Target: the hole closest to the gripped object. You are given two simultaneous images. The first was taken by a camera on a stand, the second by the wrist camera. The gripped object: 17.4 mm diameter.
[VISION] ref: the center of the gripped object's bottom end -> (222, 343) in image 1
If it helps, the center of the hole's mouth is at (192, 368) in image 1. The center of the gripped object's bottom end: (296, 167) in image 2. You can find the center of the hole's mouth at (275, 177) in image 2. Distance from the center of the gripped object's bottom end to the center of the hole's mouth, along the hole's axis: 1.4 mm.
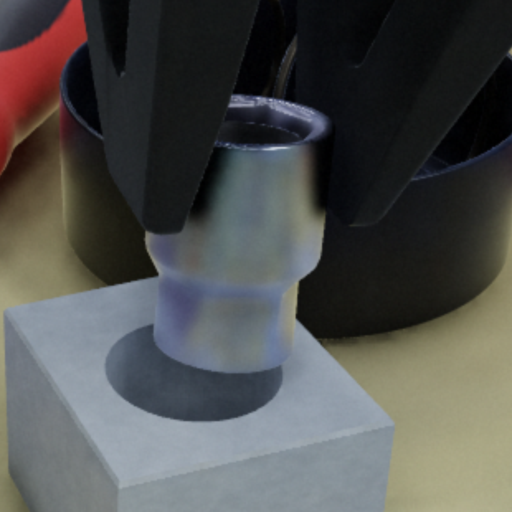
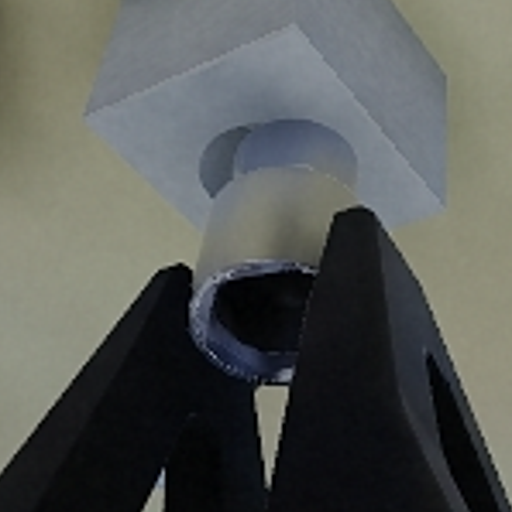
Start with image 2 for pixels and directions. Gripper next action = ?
Swing the gripped object's rear end 9° away from the camera, pivoting on its leading end. Shift the gripped object 2 mm left and 4 mm away from the camera. Then guide it straight in.
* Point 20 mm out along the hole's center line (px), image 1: (200, 202)
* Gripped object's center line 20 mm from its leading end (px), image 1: (239, 164)
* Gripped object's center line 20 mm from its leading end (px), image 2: (281, 292)
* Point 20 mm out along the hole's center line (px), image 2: (254, 319)
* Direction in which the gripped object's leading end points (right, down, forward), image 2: [0.08, -0.59, 0.80]
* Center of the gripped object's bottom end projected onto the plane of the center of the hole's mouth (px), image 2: (297, 159)
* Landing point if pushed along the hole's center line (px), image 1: (221, 353)
